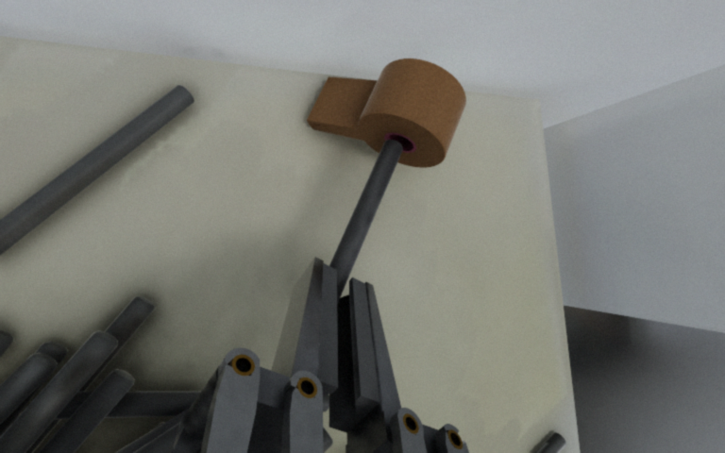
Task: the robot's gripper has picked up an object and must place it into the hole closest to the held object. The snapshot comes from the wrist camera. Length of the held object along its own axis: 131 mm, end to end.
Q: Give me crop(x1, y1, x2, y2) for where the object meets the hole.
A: crop(340, 110, 440, 210)
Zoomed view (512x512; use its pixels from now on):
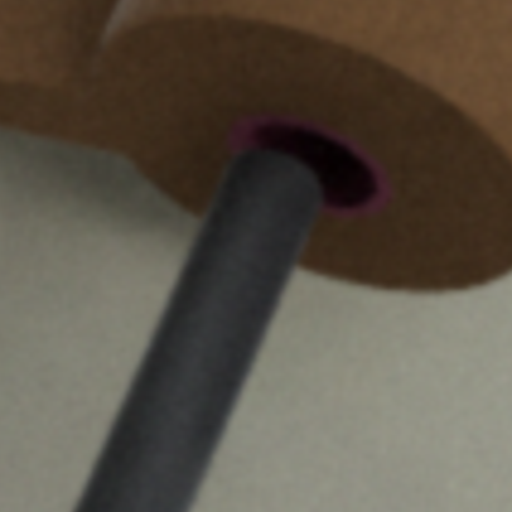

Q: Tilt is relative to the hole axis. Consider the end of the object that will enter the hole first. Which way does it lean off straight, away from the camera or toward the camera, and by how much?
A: Away from the camera, 4°

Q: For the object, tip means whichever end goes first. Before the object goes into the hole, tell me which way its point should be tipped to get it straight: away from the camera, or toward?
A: Toward

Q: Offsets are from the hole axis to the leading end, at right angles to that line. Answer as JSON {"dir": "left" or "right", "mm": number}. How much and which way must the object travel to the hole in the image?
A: {"dir": "right", "mm": 2.7}

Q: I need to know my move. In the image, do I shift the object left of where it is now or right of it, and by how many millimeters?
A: Right of it, 2.7 mm
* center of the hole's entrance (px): [309, 167]
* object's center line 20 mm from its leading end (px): [211, 328]
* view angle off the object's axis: 60°
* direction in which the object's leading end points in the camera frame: [0.38, -0.88, 0.28]
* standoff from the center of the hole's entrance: 0.19 cm
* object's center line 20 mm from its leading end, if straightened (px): [209, 333]
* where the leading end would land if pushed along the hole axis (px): [285, 158]
